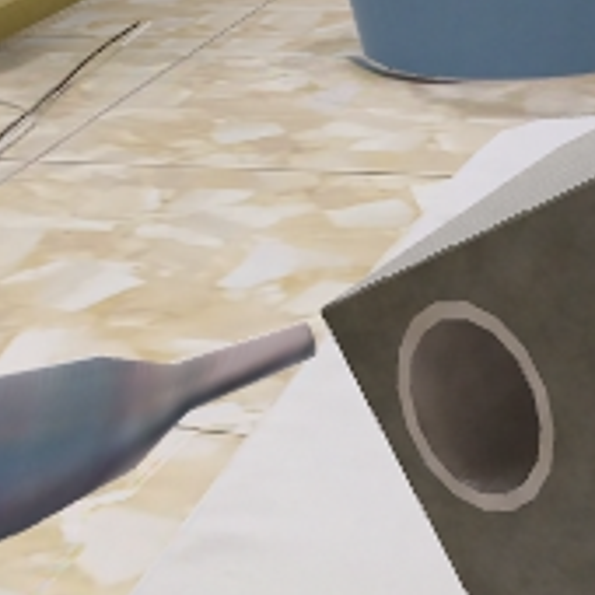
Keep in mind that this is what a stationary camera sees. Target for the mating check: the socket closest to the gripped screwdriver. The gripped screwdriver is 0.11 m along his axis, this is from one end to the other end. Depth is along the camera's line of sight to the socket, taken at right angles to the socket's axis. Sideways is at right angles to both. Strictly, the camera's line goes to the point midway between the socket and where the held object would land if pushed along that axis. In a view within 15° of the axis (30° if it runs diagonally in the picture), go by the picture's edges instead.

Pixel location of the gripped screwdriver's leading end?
(309, 339)
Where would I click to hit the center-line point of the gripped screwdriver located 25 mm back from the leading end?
(73, 423)
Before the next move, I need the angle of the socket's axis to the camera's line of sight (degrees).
33 deg
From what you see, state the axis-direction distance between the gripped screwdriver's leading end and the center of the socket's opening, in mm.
11.5 mm
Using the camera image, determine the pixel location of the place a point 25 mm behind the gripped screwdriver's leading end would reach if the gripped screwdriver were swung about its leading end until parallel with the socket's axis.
(121, 471)
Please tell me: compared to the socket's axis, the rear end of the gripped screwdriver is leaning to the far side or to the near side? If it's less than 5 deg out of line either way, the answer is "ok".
ok
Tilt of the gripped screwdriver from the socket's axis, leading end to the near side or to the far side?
Near side
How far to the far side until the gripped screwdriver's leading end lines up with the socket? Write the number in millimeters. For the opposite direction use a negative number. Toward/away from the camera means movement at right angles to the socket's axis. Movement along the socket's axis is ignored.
-0.1
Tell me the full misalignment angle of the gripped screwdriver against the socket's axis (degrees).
11 deg
